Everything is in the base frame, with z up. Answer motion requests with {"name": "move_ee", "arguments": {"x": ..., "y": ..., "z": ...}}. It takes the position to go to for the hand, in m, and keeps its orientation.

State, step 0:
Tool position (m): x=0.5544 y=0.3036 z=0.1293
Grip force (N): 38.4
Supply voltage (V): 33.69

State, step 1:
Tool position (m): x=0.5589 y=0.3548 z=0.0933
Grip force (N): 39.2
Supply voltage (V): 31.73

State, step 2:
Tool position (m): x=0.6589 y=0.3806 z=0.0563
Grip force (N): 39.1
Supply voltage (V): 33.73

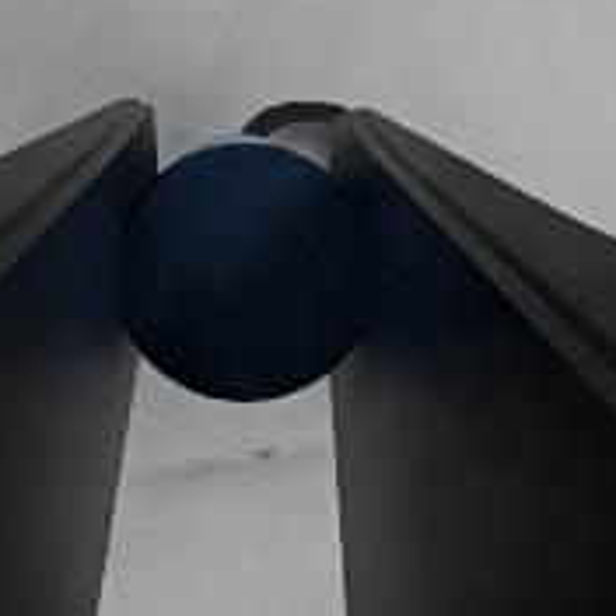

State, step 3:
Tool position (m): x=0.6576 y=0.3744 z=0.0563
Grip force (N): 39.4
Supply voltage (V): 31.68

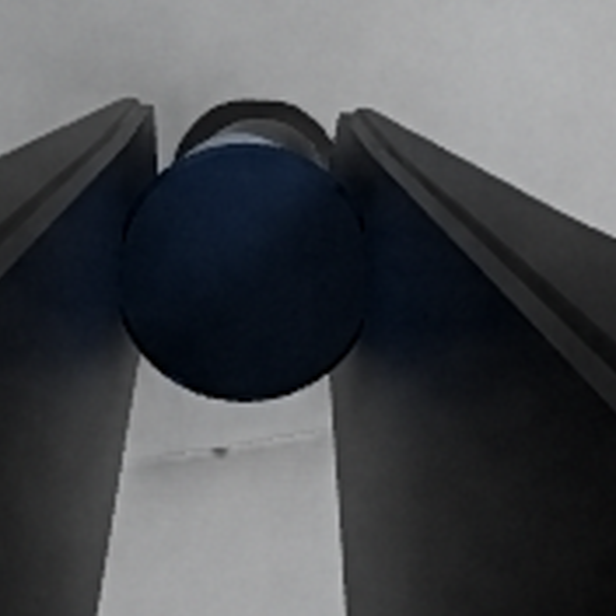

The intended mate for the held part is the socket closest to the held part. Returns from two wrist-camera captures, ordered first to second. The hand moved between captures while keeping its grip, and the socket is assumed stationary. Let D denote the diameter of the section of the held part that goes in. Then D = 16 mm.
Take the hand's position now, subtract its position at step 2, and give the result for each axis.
x=-0.0013 y=-0.0062 z=0.0000
